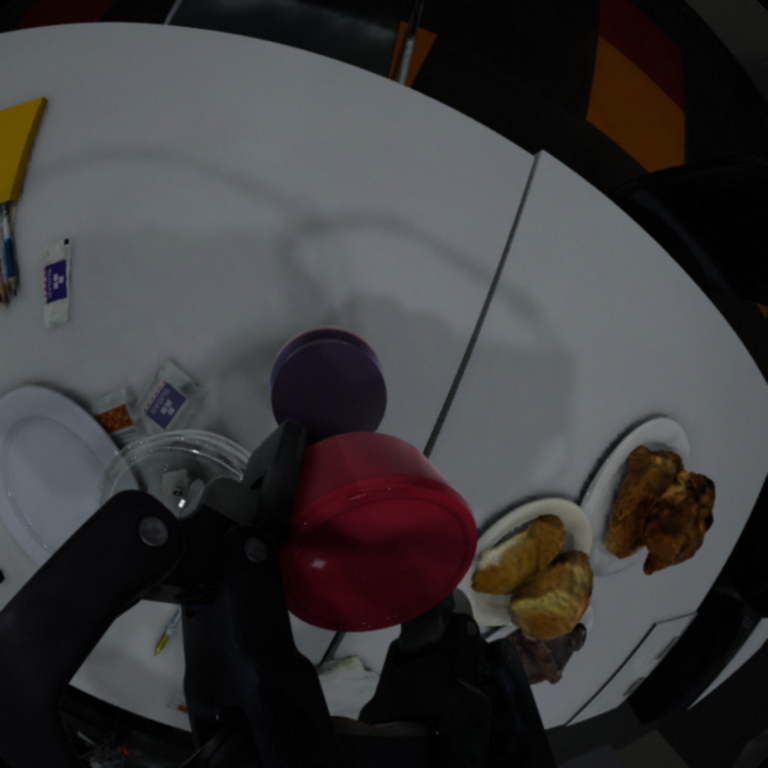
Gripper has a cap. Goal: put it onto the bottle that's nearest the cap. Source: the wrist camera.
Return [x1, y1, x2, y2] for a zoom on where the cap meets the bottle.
[100, 250, 480, 630]
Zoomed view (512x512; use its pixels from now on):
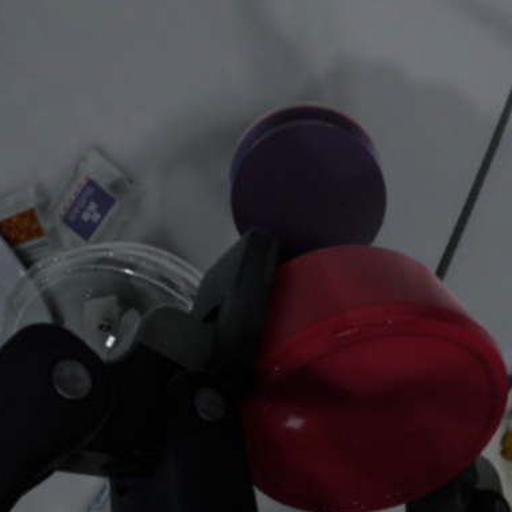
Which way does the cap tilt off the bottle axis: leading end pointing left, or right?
left
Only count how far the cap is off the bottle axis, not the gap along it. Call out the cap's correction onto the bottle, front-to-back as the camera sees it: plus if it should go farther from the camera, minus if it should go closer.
-25 mm
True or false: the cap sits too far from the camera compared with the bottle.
True
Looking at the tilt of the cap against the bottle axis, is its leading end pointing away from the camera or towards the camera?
towards
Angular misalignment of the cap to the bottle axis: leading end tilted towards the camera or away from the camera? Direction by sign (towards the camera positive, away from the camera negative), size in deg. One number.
6
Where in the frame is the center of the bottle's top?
x=309, y=202
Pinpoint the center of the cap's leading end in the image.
x=343, y=349
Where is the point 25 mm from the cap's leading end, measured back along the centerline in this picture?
x=376, y=426
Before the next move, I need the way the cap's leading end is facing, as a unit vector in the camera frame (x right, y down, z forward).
[-0.30, -0.27, 0.92]
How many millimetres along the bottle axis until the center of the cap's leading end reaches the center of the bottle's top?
Can't tell exactly when looking along the axis: roughly 33 to 47 mm. A side view would settle it.
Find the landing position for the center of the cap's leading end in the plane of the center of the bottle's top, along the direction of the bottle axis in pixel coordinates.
x=329, y=287
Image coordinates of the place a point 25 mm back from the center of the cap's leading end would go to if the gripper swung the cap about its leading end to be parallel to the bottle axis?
x=360, y=419
